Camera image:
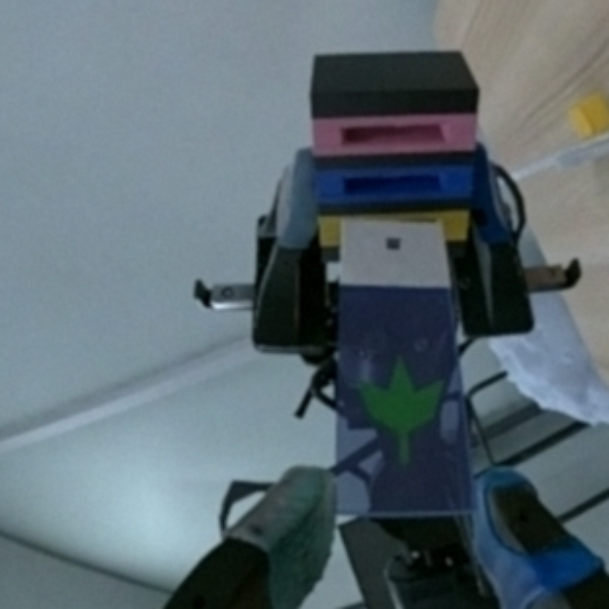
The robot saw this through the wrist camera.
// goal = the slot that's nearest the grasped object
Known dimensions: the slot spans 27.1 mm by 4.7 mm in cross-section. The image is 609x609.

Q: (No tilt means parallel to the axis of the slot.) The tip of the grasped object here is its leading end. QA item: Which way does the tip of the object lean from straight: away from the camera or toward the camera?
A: The tip leans 5° toward the camera.
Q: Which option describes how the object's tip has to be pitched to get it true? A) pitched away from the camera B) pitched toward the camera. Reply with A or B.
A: A
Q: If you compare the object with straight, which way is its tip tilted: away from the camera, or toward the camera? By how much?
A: Toward the camera, 5 degrees
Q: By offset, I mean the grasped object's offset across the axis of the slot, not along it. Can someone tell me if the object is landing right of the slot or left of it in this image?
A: It's landing left of it.
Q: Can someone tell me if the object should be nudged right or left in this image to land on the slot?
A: It should be nudged right.
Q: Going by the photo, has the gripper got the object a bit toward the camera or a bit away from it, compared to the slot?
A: A bit away from the camera, 2.6 mm.
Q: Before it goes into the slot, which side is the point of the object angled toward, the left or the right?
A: It's angled toward the right.
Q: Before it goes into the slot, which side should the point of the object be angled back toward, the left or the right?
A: It should be angled back toward the left.
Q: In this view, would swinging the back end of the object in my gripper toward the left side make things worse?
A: Yes
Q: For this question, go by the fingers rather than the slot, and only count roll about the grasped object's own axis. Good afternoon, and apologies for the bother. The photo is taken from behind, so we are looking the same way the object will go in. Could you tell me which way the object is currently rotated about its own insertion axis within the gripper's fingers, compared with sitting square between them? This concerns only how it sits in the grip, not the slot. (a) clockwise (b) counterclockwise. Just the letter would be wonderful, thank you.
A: a
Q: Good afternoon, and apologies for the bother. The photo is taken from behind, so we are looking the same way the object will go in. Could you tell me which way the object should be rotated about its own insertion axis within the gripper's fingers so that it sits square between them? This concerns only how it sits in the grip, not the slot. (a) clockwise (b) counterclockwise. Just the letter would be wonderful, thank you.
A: b
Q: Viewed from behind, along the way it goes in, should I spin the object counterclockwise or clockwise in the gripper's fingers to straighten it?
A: counterclockwise
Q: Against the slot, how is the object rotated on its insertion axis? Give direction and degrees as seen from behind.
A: Clockwise 4°
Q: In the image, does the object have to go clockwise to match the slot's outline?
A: No.
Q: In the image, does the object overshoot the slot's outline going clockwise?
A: Yes.
